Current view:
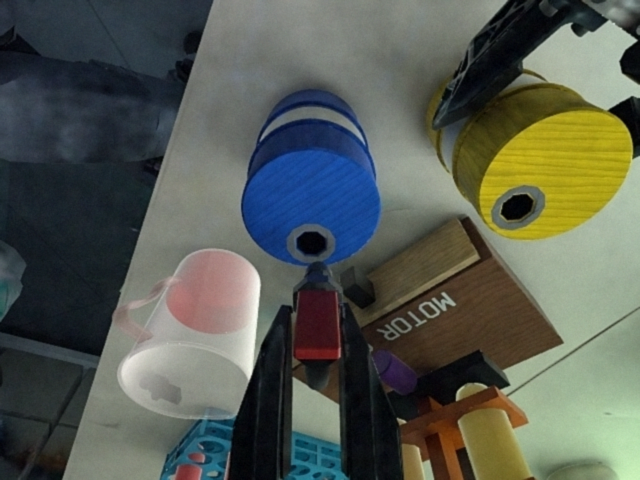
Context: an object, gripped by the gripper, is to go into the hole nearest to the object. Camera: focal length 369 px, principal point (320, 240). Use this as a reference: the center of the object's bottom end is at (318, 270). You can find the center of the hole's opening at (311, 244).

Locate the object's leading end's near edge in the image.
(318, 260)
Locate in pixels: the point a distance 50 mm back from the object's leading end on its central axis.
(317, 352)
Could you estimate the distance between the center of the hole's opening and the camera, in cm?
16.8 cm
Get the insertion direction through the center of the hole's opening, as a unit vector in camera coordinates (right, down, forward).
[-0.01, -0.59, 0.81]
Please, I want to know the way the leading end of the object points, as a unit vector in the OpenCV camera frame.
[0.00, -0.45, 0.89]
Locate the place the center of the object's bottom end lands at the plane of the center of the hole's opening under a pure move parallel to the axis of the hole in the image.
(318, 254)
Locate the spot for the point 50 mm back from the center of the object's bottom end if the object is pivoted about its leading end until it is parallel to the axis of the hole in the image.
(318, 369)
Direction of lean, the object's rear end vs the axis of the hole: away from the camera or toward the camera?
toward
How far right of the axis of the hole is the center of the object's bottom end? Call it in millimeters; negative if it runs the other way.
3.3
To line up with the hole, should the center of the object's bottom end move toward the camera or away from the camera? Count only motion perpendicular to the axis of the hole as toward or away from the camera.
toward
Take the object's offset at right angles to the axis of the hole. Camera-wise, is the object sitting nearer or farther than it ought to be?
farther
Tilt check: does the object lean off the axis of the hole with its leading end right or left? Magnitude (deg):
right, 1 degree
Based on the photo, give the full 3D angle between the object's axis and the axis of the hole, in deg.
10 degrees
